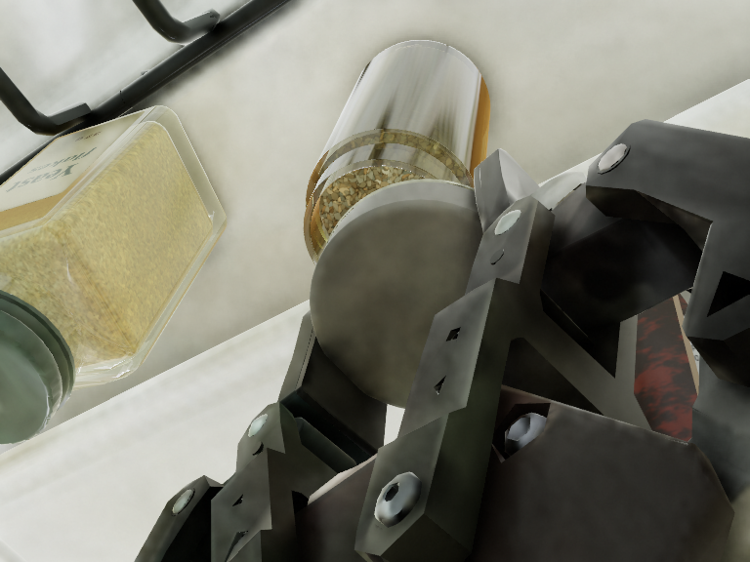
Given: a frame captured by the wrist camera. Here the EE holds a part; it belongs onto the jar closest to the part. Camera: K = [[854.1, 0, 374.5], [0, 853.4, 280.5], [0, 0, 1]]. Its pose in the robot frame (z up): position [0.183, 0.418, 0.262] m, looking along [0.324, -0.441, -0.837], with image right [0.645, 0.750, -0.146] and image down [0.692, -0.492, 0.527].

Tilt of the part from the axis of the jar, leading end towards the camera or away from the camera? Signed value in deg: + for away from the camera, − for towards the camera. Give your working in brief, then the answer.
If it were straight, the part would be seen about 33° from end-on
It's seen about 24° from end-on
Its tail end leans 33 - 24 = 9° towards the camera, so its leading end points away from the camera
Answer: 9
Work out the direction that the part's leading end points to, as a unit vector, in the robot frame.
[0.12, -0.09, -0.99]
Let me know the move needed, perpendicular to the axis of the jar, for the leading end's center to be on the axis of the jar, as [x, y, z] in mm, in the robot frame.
[-5.3, -12.2, 0.0]
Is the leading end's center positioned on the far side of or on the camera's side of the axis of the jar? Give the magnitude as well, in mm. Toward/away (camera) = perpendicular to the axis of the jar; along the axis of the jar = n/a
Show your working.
Leading end at [429, 284], jar at [385, 237]
Gap along the axis ≈ 25.4 mm
Pushed straight on, it lands at [439, 226]
Its miss has a component of 22.8 px towards the camera
Scale that way ≈ 3.77 px/mm
Offset = 22.8 / 3.77 = 6.0 mm
Answer: camera's side, 6.0 mm
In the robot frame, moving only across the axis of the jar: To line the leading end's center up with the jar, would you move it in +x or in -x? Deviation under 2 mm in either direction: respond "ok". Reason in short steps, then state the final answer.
Move right ≈ -11.8 mm, along [0.77, 0.63, 0.00]
Move away from the camera ≈ 6.1 mm, along [0.63, -0.77, 0.00]
x: -11.8 × 0.77 + 6.1 × 0.63 = -5.2 mm
Answer: -x
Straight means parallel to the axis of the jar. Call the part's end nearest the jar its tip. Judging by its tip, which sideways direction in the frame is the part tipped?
Right
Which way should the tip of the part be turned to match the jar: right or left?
Left
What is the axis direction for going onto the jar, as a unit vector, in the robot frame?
[0.00, 0.00, -1.00]
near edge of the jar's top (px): [400, 161]
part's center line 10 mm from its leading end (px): [424, 305]
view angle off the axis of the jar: 30°
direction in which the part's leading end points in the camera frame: [0.15, -0.39, 0.91]
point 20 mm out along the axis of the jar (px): [372, 282]
